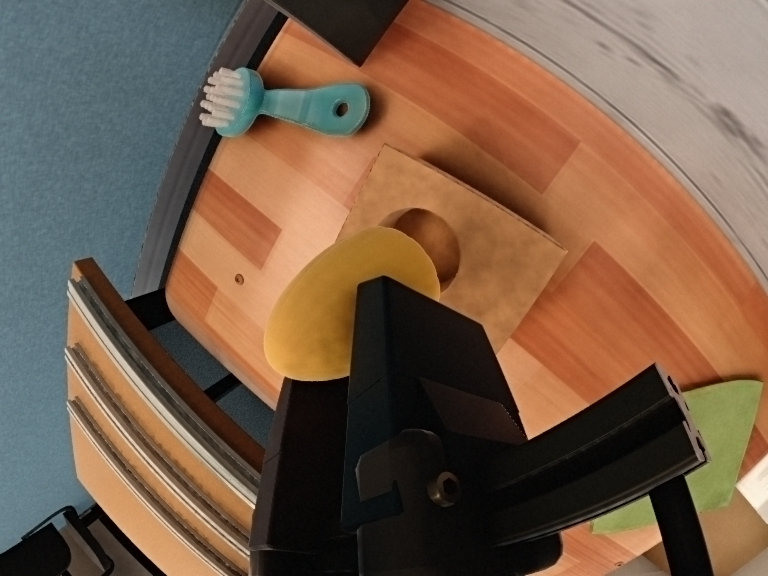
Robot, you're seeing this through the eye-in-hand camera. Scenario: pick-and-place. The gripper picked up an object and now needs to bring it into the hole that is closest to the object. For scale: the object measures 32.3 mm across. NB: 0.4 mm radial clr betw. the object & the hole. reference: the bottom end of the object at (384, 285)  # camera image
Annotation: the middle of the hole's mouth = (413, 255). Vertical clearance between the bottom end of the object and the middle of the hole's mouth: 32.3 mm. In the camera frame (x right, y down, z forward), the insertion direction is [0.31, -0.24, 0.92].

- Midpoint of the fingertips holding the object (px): (368, 335)
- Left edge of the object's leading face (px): (334, 277)
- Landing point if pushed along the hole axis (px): (412, 264)
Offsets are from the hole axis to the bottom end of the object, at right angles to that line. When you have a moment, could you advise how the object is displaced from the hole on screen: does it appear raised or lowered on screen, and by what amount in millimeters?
Lowered, 3.2 mm
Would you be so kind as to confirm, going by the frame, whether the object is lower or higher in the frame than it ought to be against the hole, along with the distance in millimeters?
Lower, 3.2 mm
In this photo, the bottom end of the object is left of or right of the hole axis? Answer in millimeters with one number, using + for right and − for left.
-0.1
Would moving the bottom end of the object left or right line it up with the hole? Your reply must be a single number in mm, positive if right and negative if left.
0.1
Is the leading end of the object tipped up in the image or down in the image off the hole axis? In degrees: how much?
Up, 6°
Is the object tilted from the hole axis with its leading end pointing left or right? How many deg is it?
Right, 10°
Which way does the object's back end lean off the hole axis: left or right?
Left
